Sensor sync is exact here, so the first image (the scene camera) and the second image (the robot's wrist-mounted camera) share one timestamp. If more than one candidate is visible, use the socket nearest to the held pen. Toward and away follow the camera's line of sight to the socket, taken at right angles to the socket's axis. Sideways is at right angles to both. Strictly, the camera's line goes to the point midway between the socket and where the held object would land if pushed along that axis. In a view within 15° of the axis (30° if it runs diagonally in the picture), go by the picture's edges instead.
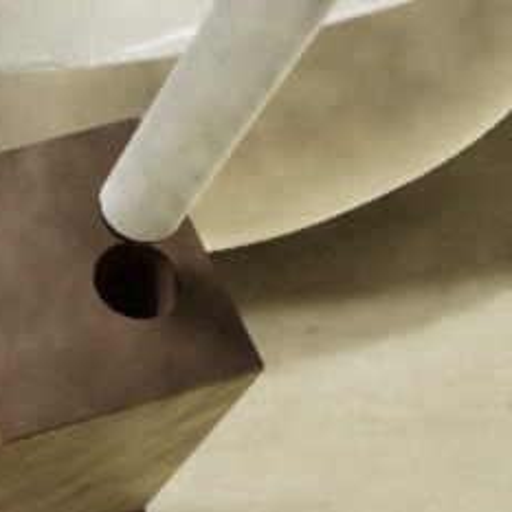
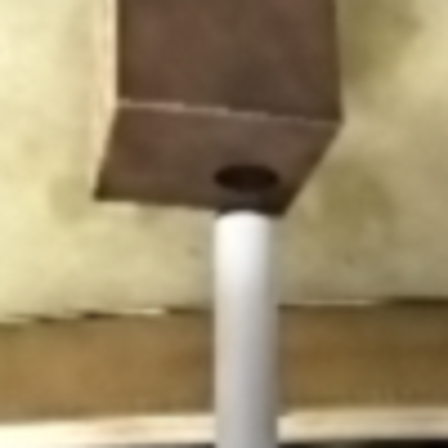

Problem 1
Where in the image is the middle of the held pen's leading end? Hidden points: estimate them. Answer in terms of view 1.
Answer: (136, 213)
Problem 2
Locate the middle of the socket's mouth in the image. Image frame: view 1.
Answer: (137, 280)
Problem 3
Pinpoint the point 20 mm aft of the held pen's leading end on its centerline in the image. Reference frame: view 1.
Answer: (224, 77)
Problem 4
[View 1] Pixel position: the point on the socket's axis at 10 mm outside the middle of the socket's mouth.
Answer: (173, 222)
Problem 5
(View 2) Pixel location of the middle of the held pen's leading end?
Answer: (243, 215)
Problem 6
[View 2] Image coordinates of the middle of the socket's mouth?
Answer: (246, 178)
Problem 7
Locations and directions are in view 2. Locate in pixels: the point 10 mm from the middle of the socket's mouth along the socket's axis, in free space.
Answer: (247, 244)
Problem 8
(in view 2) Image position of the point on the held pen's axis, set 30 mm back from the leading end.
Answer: (246, 432)
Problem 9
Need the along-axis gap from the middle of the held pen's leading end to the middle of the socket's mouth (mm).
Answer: 7.2 mm
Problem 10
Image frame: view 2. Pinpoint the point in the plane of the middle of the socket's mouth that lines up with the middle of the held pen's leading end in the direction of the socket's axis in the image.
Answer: (242, 167)
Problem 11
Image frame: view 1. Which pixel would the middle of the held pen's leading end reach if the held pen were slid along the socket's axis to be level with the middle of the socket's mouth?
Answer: (112, 255)
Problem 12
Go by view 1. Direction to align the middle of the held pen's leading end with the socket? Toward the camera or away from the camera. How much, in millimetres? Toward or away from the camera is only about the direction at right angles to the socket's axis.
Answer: toward, 1.3 mm
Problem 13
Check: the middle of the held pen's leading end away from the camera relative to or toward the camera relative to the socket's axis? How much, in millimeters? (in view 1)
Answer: away, 1.3 mm
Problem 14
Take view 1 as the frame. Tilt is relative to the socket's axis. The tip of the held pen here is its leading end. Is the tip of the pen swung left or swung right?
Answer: It's swung left.
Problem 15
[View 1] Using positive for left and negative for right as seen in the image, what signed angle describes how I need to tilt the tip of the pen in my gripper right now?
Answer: -2.1°
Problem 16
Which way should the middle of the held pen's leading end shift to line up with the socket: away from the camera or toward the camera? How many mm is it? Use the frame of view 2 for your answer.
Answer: away, 3.7 mm
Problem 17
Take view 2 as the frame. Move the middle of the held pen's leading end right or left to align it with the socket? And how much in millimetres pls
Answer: right, 0.5 mm
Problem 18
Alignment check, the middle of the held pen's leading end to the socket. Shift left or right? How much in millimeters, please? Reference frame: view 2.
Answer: right, 0.5 mm
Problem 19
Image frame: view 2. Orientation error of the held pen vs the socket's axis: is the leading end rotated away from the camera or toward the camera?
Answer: toward
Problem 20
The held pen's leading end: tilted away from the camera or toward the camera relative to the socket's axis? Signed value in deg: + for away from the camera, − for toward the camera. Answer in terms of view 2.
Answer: -2.1
